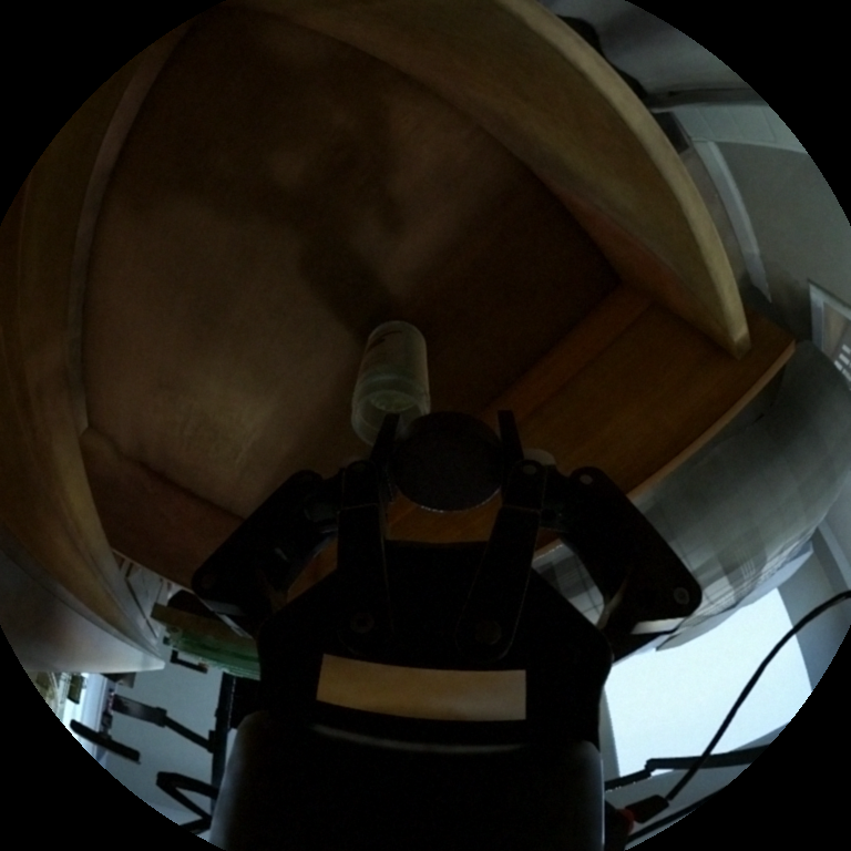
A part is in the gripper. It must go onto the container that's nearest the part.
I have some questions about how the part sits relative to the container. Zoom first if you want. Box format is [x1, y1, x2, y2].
[300, 280, 600, 580]
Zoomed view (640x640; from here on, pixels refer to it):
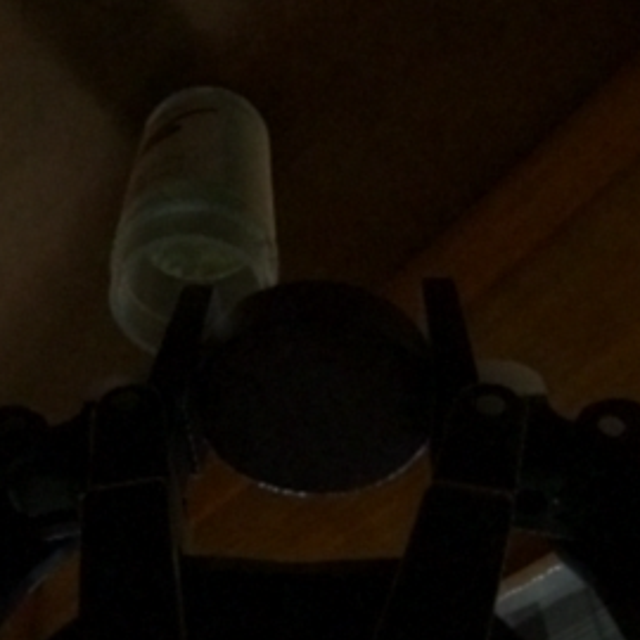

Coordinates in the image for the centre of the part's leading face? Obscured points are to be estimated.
x=316, y=375

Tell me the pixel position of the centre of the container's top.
x=191, y=303

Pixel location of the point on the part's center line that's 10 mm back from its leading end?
x=314, y=411

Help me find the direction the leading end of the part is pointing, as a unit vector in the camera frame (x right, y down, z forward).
[0.09, -0.58, 0.81]

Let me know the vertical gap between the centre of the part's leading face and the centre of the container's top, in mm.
33 mm

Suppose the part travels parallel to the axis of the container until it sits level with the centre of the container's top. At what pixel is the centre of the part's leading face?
x=303, y=272

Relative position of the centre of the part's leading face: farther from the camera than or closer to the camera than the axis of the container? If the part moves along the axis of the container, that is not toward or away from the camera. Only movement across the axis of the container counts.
Closer

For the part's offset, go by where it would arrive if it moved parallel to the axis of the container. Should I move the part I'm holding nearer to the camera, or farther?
I should move it farther.

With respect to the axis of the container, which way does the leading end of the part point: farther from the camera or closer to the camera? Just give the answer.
Farther

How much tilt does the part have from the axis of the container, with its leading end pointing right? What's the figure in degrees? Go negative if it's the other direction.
7.6

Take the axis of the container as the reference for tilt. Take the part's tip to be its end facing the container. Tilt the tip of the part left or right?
Left
